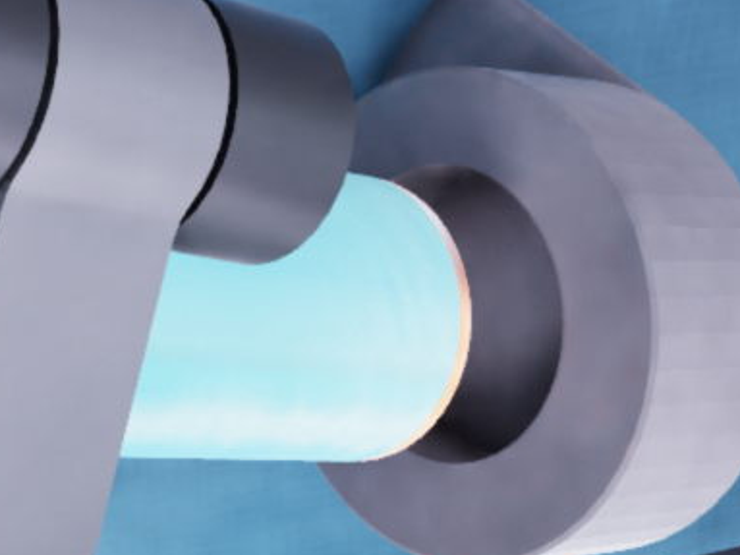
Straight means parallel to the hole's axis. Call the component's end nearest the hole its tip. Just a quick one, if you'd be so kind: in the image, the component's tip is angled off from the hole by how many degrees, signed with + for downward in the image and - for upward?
+4°
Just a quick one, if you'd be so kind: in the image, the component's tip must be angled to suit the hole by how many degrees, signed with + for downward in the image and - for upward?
-4°
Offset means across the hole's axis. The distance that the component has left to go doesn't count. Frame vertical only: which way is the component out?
Toward the bottom
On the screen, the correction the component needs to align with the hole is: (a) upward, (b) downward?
(a) upward
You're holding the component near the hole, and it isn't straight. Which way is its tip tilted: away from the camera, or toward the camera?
away
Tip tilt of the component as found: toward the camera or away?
As found, the tip is tilted 5° away from the camera.
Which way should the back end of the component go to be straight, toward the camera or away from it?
Away from the camera, by 5°.
